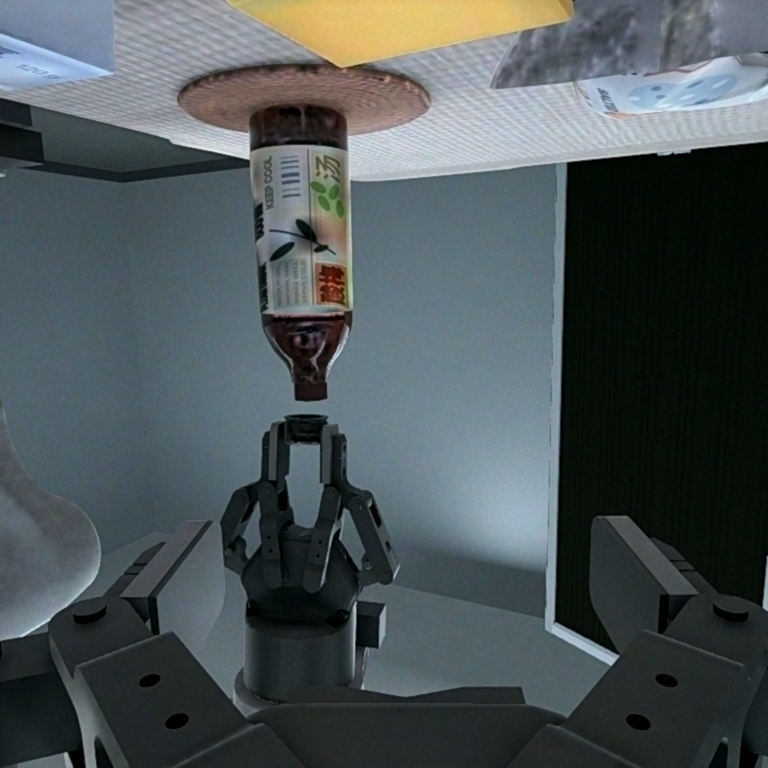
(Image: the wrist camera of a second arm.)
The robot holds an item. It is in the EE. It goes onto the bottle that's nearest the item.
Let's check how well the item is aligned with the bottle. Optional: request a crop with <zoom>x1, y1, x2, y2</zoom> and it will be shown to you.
<zoom>250, 390, 350, 490</zoom>
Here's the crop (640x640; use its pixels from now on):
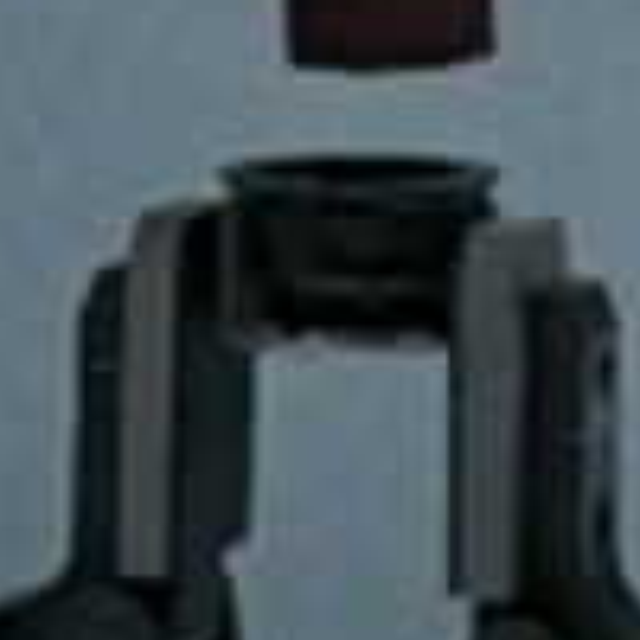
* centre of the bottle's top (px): [390, 54]
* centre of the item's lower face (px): [360, 169]
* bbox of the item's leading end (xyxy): [217, 153, 500, 187]
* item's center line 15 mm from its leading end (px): [359, 310]
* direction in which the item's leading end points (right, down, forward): [0.02, -1.00, -0.07]
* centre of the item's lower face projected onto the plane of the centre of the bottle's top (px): [355, 82]
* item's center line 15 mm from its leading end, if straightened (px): [366, 307]
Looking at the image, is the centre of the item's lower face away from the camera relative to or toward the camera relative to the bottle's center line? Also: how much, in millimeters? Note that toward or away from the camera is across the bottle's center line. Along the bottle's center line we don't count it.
Can't tell exactly from this view: somewhere between 18.0 mm toward and 3.0 mm toward. I'd look again from closer, or from another side.
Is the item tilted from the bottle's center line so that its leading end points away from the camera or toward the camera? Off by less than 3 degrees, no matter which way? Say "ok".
away
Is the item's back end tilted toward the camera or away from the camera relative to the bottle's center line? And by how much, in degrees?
toward, 6 degrees
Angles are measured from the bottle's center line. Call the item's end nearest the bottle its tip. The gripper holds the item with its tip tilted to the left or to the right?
The tip is tilted to the right.
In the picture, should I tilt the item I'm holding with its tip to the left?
Yes
